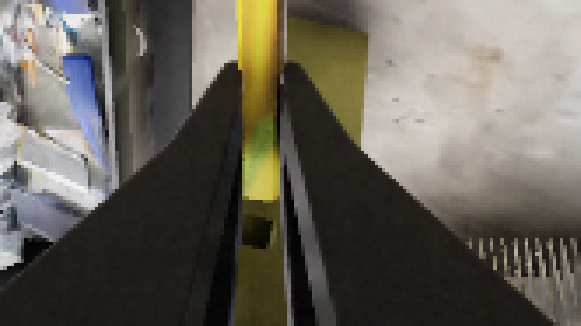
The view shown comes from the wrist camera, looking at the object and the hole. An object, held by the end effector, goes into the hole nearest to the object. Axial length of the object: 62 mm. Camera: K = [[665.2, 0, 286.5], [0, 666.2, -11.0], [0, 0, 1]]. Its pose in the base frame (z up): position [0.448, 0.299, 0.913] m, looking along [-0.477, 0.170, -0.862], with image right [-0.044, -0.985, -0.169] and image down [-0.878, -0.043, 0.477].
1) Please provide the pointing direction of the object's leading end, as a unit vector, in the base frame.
[-1.00, 0.07, -0.01]

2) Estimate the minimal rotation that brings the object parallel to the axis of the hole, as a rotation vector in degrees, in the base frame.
[0, 1, -8]

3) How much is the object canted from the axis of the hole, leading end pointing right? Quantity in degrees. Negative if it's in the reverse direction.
+8

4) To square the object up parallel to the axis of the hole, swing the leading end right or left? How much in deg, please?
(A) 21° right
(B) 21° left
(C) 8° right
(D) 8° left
D
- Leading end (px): [261, 190]
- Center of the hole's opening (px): [254, 231]
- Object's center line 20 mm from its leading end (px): [261, 108]
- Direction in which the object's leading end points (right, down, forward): [-0.02, 0.87, 0.50]
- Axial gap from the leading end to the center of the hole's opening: 11.8 mm
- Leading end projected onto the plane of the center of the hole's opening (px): [253, 231]
